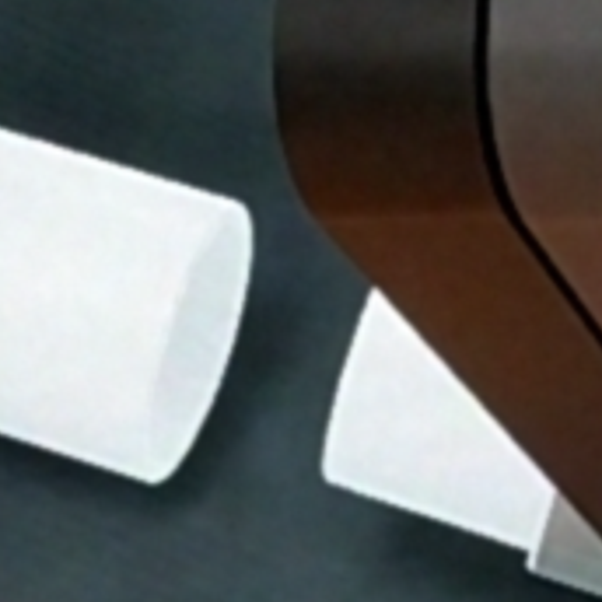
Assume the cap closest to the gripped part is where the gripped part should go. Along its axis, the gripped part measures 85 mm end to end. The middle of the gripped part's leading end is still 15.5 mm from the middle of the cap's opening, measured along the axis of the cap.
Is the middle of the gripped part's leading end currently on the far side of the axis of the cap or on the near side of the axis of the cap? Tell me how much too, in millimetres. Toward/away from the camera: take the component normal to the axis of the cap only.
Near side, 11.9 mm

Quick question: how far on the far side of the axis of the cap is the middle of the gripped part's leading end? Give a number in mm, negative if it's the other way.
-11.9

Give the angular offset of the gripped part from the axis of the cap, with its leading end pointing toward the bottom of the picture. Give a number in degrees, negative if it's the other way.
-1

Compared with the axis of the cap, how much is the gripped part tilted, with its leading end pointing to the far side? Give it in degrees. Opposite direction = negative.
-2

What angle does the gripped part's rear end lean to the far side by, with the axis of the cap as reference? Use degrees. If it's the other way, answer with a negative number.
2

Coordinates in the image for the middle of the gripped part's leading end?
(369, 351)

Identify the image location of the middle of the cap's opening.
(198, 344)

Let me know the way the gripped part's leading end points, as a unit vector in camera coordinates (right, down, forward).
[-0.93, -0.33, 0.17]

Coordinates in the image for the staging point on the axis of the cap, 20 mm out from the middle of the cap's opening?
(433, 420)

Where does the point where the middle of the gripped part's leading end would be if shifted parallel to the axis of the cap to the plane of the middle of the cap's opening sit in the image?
(176, 290)
